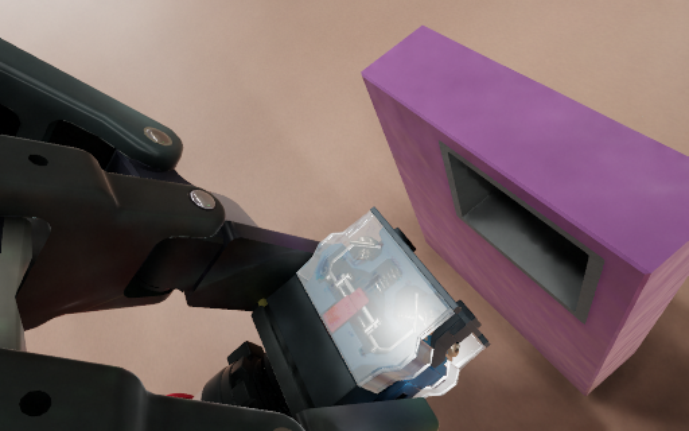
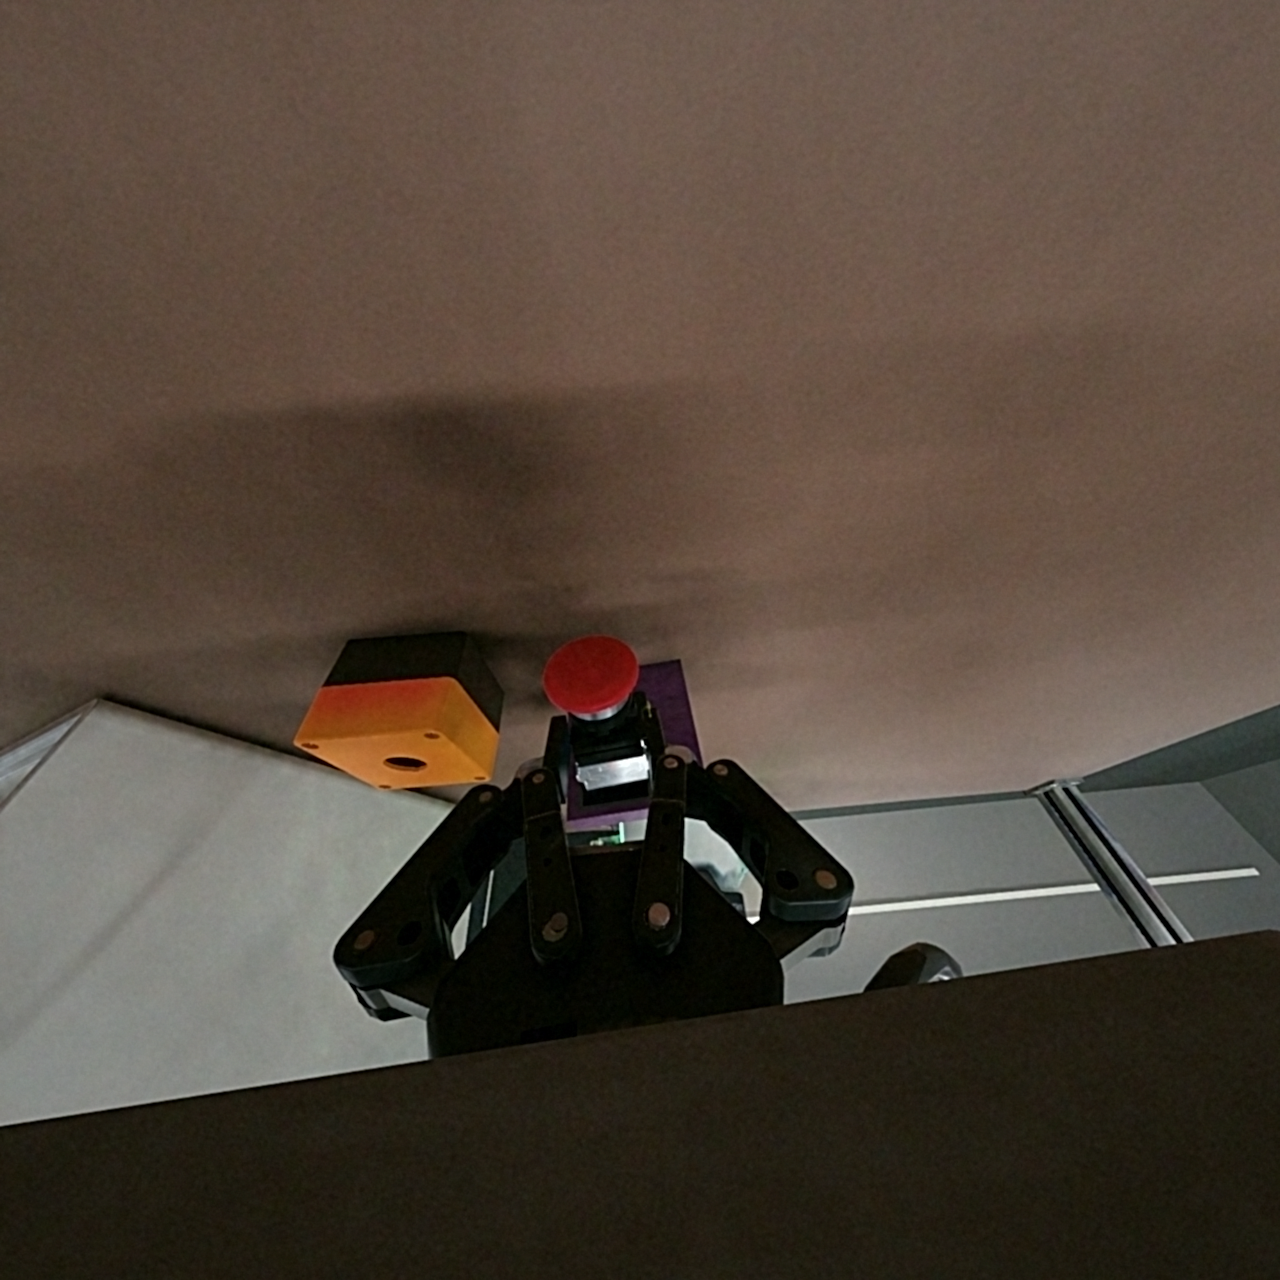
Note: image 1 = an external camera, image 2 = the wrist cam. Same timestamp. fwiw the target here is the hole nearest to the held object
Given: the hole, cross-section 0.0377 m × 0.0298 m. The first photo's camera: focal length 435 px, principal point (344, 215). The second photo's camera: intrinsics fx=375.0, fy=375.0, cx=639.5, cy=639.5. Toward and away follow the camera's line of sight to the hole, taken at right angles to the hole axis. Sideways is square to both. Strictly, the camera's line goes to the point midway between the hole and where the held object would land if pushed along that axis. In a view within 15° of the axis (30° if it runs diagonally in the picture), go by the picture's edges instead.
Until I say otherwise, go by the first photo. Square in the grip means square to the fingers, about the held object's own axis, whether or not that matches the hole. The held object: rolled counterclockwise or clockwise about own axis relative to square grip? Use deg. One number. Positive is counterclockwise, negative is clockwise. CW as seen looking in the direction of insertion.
3
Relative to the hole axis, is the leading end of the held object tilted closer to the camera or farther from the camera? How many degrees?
9 degrees closer
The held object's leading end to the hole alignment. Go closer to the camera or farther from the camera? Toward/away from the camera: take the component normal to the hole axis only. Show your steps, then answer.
The first photo: leading end at (436, 271), hole at (511, 232)
The second photo: leading end at (615, 761), hole at (613, 774)
Let g be the gap along the axis, d the offset away from the first photo's camera, and s the offset downward in the first photo
s ≈ -3.9 mm
In the first photo it looks 18.7 mm out along the axis: 0.94 g + 0.34 d + 0.01 s = 18.7
In the second photo it looks 4.4 mm across the axis (right is positive): 0.76 d - 0.64 s = 4.4
Solving: g = 19.0 mm, d = 2.5 mm
So: Closer
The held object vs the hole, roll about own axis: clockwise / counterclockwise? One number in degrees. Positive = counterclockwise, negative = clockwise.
3
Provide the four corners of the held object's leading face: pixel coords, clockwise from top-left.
(378, 202), (463, 301), (495, 341), (418, 252)
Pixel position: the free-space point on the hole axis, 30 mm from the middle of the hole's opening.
(412, 314)
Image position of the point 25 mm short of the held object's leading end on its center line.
(356, 338)
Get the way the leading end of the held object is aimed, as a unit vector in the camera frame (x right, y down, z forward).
[0.76, -0.64, -0.06]
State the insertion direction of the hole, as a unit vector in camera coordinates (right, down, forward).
[0.78, -0.62, 0.08]
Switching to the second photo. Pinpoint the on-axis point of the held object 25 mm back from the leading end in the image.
(608, 736)
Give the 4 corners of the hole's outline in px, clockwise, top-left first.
(582, 755), (642, 745), (648, 796), (582, 806)
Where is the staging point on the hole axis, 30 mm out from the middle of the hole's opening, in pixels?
(602, 756)
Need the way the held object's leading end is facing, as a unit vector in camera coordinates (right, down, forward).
[0.09, 0.71, 0.70]
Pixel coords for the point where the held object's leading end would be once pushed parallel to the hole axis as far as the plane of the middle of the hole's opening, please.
(621, 772)
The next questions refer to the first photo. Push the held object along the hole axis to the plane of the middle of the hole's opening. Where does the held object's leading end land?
(496, 222)
